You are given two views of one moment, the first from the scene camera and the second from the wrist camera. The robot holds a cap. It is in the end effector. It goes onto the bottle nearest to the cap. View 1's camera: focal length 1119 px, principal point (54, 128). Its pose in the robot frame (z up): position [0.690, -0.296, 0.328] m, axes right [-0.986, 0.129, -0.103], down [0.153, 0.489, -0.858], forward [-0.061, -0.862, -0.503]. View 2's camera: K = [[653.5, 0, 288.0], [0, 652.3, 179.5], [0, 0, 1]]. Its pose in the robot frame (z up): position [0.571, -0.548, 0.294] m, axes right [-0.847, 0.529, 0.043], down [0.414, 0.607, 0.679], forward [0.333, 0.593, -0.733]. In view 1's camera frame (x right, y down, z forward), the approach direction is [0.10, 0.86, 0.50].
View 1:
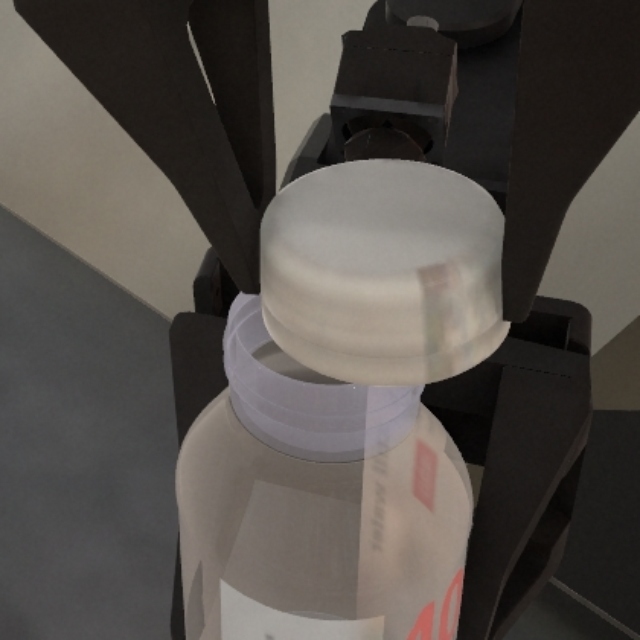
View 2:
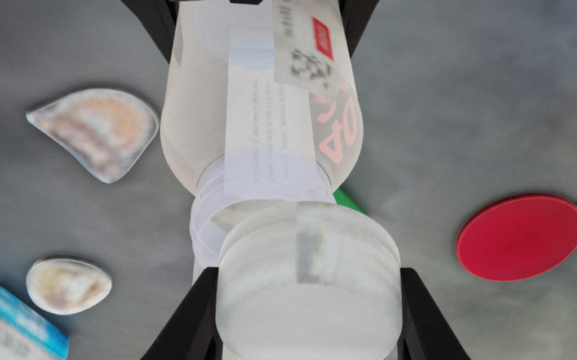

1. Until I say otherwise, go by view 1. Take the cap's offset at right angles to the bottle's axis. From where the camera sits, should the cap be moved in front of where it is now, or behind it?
behind
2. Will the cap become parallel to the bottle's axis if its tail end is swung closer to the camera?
Yes
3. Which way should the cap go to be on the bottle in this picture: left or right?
left
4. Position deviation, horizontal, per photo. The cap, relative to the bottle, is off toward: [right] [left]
Right
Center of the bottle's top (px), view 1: (324, 320)
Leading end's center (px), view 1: (383, 310)
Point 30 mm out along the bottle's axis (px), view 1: (327, 183)
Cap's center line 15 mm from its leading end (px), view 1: (380, 239)
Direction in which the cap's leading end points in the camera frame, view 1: [0.17, 0.87, 0.46]
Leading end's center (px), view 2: (309, 261)
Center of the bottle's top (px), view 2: (265, 247)
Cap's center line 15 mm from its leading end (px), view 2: (308, 314)
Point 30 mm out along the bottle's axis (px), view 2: (267, 356)
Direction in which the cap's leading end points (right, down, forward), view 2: [0.04, -0.67, 0.74]
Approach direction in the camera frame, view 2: [-0.04, -0.68, 0.73]
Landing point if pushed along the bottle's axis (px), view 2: (308, 245)
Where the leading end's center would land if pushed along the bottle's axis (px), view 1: (382, 332)
